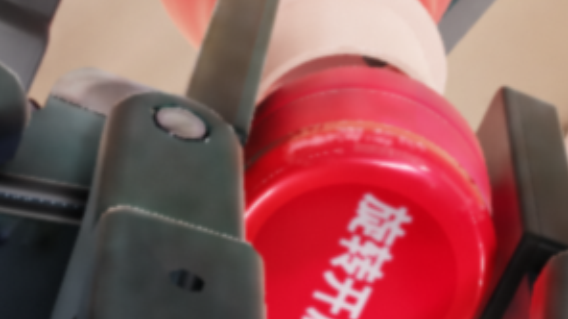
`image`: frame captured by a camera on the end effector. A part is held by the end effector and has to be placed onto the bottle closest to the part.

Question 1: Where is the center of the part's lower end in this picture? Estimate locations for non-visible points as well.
[354, 183]

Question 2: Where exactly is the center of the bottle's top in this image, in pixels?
[342, 143]

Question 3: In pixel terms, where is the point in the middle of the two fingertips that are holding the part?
[357, 121]

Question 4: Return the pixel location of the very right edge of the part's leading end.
[486, 168]

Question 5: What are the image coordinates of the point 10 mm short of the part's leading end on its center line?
[352, 229]

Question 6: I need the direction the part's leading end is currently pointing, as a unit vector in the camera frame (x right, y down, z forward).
[0.09, -0.45, 0.89]

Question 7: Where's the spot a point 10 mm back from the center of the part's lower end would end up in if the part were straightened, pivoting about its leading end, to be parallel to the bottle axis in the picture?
[362, 230]

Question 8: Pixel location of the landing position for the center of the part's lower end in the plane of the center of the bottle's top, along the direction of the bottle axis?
[348, 146]

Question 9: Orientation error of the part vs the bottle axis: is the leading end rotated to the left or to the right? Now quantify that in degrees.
5° right

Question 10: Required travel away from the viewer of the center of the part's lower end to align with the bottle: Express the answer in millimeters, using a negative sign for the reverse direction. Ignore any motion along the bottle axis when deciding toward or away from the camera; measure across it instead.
-0.6
